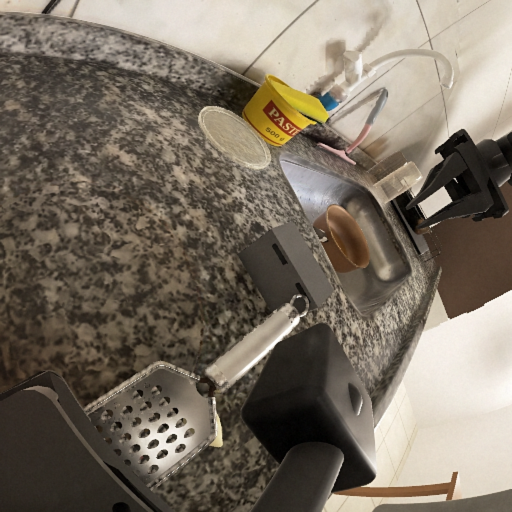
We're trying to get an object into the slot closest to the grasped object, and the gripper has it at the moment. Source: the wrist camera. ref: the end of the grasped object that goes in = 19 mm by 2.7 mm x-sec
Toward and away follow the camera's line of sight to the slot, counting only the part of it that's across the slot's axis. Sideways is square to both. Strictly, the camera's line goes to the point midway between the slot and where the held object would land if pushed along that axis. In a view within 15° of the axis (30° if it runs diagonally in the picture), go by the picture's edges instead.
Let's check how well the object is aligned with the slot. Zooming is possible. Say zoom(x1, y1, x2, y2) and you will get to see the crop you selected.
zoom(250, 250, 350, 350)
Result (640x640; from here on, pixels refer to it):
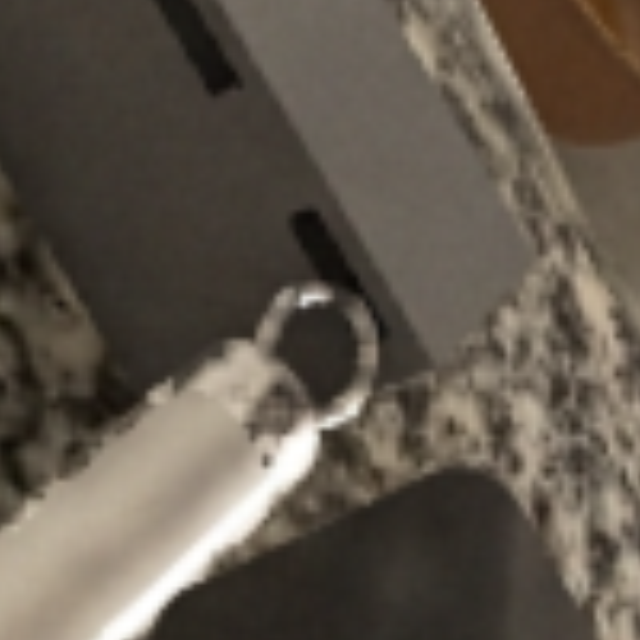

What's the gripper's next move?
Tilt the object's rear end 8 deg nearer to the camera, pivoting on its leading end. Move the object 5.7 mm toward the top of the picture. Then guide it straight in.

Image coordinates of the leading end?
(365, 309)

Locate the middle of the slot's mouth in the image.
(338, 277)

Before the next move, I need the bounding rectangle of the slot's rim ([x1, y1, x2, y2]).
[289, 207, 386, 346]

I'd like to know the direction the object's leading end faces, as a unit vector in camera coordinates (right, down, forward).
[0.64, -0.37, 0.67]

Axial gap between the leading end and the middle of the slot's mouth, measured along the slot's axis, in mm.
0.2 mm

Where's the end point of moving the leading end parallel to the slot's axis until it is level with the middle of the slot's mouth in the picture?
(365, 308)

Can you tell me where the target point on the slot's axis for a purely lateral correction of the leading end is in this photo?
(337, 278)
